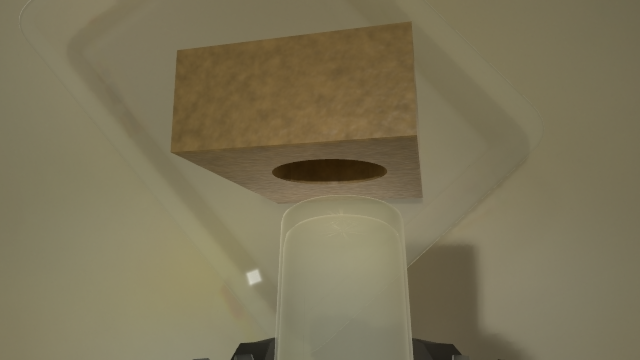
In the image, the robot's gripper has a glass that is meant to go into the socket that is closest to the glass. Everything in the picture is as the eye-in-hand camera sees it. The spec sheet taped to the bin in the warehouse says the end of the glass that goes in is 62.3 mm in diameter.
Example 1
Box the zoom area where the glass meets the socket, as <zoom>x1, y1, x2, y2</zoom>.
<zoom>190, 50, 500, 360</zoom>
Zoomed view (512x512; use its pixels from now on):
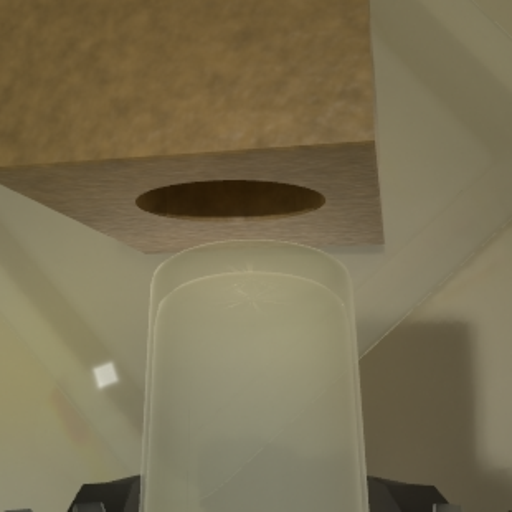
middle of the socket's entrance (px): [230, 203]
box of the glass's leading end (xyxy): [156, 235, 346, 306]
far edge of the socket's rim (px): [231, 222]
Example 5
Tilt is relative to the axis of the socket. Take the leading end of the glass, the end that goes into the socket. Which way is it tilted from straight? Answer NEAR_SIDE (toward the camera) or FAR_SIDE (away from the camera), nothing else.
FAR_SIDE
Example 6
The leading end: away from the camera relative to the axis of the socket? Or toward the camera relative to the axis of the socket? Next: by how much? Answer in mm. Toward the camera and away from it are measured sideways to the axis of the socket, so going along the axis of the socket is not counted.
Hard to tell from this view: probably between 25.0 mm toward and 14.0 mm toward. A closer look or another angle would help.
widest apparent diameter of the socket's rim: 190 px
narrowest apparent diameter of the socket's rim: 42 px
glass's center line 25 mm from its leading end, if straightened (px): [252, 356]
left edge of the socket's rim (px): [136, 204]
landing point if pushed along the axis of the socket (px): [249, 187]
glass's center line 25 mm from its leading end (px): [251, 353]
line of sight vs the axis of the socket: 77.3°
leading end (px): [250, 275]
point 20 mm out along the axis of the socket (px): [230, 260]
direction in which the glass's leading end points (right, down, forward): [0.01, -0.90, 0.44]
